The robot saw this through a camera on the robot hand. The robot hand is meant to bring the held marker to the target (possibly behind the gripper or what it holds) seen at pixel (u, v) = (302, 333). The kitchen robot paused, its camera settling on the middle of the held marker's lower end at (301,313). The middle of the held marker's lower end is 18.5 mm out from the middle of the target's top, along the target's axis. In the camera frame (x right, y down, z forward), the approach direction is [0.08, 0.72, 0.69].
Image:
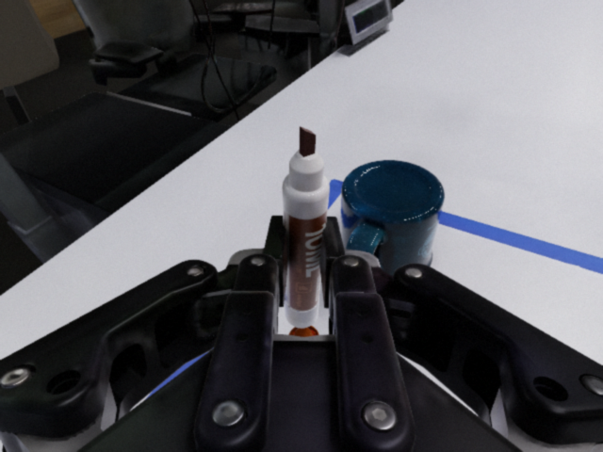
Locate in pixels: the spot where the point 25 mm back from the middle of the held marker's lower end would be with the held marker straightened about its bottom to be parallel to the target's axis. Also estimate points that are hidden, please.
(297,285)

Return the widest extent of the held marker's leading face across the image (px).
33

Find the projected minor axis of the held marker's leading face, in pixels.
29

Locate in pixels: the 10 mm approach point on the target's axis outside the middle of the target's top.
(301,324)

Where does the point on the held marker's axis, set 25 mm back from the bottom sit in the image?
(302,287)

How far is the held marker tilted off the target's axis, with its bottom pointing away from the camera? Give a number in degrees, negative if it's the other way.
2.8

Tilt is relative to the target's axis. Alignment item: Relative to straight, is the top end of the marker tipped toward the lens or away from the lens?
The top end is tipped 2.8° toward the lens.

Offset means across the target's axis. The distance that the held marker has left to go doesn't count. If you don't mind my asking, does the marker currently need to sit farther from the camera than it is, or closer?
closer

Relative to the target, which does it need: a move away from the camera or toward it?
toward

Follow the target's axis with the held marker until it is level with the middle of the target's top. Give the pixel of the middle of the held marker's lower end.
(303,330)

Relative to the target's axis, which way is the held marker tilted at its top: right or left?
Right

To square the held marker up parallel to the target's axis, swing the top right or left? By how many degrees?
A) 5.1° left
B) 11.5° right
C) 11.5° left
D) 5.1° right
A

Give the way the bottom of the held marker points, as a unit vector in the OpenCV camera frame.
[-0.02, 0.69, 0.72]

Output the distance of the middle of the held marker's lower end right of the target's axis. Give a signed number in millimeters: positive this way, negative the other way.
0.8

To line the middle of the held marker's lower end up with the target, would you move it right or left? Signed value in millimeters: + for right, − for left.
-0.8

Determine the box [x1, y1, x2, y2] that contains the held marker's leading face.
[285, 299, 318, 328]
